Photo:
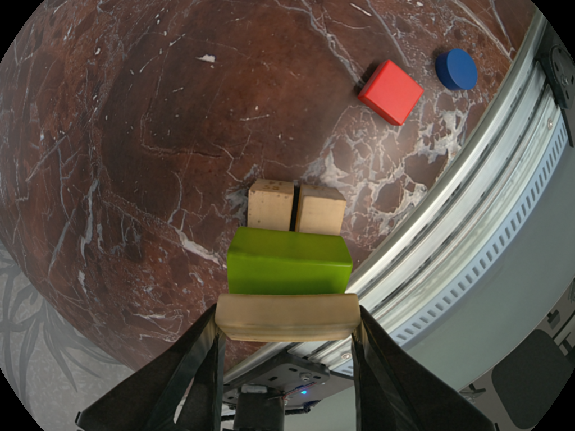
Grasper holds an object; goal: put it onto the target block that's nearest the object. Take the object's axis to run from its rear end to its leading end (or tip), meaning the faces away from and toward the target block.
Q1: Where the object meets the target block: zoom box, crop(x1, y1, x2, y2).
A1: crop(140, 150, 390, 400)
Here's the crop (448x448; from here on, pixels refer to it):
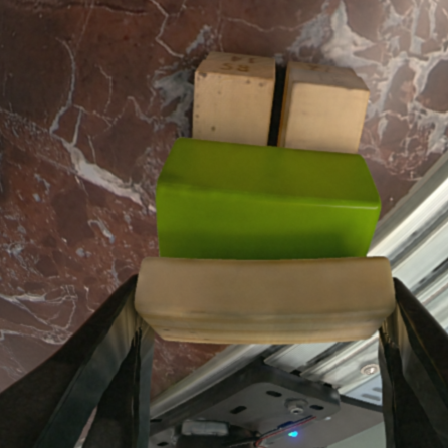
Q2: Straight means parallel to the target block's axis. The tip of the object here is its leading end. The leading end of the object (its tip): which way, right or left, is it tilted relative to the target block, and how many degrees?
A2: Left, 2°
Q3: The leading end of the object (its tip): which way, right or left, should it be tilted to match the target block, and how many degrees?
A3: Right, 2°
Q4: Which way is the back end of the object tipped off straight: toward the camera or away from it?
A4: The back end is tipped away from the camera.
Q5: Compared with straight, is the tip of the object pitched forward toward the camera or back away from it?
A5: The tip is pitched forward toward the camera.
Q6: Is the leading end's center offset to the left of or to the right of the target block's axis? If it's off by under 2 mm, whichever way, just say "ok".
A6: ok
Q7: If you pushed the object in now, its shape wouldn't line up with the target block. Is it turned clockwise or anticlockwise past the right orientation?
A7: It's turned anticlockwise past it.
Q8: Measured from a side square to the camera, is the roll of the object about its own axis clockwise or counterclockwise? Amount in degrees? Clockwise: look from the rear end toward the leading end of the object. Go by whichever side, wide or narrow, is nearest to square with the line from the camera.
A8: 1° counterclockwise
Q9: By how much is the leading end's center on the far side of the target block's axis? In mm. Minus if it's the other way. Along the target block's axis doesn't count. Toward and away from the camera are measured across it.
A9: +6.6
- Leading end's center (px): (265, 280)
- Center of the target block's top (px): (264, 240)
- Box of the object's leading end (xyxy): [140, 253, 389, 295]
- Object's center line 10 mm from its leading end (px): (265, 316)
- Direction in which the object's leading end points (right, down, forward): [0.01, -0.70, 0.71]
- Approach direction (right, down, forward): [0.03, -0.39, 0.92]
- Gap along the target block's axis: 9.0 mm
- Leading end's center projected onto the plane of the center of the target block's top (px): (266, 258)
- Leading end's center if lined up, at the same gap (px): (263, 263)
